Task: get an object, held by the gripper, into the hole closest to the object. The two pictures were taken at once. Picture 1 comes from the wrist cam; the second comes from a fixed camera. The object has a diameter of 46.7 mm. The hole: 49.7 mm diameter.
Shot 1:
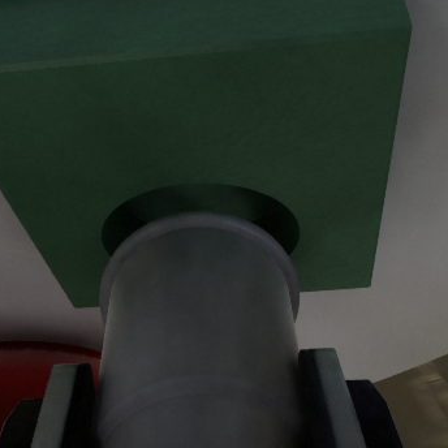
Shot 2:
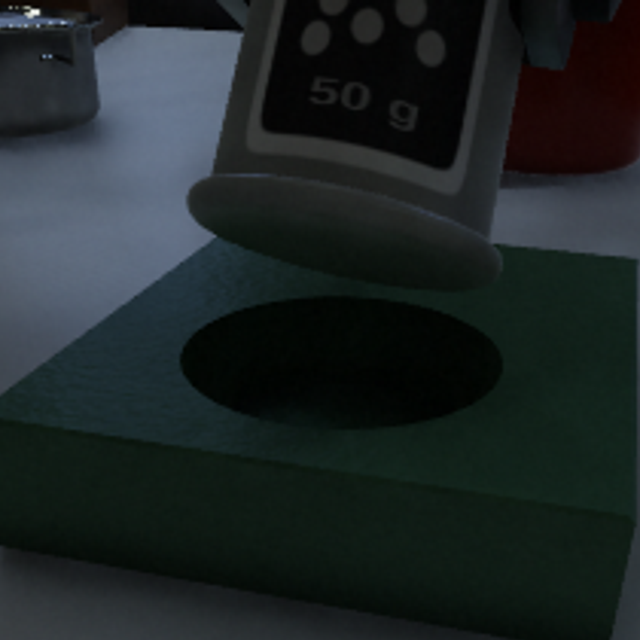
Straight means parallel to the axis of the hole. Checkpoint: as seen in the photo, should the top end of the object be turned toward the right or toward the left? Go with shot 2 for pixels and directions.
left
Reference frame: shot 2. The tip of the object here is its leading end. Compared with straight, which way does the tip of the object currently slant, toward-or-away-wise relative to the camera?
Toward the camera
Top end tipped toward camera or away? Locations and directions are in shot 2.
away
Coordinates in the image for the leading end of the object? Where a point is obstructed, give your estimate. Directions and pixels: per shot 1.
x=200, y=294
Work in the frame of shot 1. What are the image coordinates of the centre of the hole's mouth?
x=201, y=239
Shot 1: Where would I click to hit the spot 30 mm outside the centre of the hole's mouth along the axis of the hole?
x=202, y=356
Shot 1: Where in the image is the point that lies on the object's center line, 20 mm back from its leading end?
x=200, y=350
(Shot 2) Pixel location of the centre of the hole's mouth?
x=343, y=353
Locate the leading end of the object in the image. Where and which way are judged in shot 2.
x=342, y=255
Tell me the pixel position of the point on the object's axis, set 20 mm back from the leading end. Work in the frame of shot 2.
x=370, y=119
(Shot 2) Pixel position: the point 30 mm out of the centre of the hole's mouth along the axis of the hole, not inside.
x=345, y=152
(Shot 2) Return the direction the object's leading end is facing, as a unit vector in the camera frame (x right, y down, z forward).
[-0.20, 0.98, 0.06]
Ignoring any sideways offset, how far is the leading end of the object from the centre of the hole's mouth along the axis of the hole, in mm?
15.3 mm
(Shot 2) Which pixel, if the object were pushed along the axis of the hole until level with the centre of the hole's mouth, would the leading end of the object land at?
x=341, y=351
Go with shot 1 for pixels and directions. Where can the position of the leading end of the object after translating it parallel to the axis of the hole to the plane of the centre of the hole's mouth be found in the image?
x=199, y=238
